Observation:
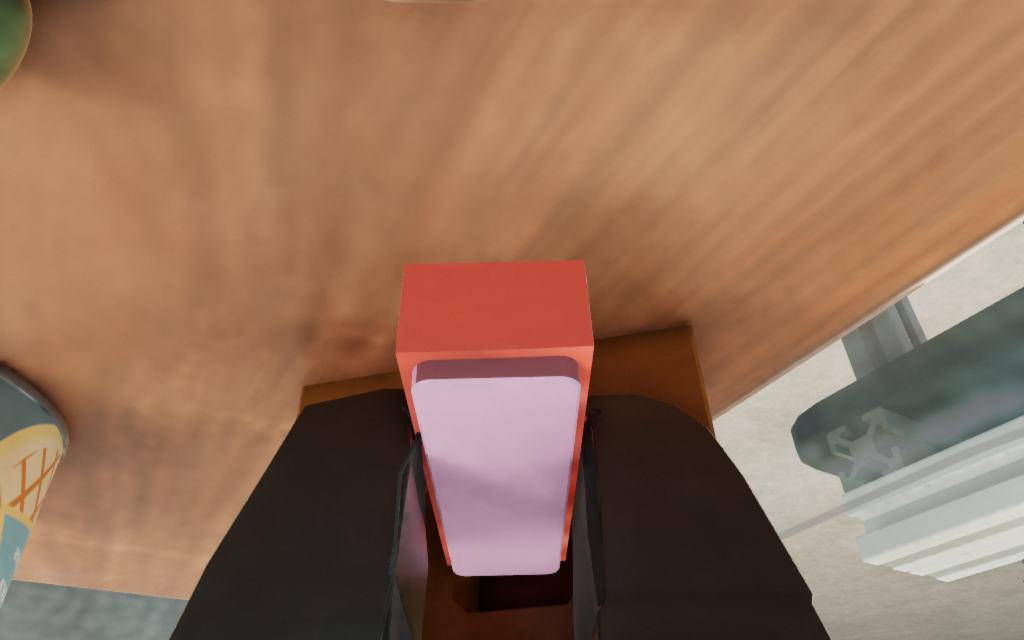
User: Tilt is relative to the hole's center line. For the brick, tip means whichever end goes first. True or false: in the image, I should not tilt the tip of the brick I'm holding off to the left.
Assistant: True

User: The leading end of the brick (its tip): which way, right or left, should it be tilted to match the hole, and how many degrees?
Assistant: Right, 13.5°

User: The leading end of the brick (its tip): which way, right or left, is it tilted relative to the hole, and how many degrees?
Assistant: Left, 13.5°

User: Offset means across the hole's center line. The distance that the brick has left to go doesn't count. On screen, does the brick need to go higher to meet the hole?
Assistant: No

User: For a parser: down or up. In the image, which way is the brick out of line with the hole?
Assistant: up

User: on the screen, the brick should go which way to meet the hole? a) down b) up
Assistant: a
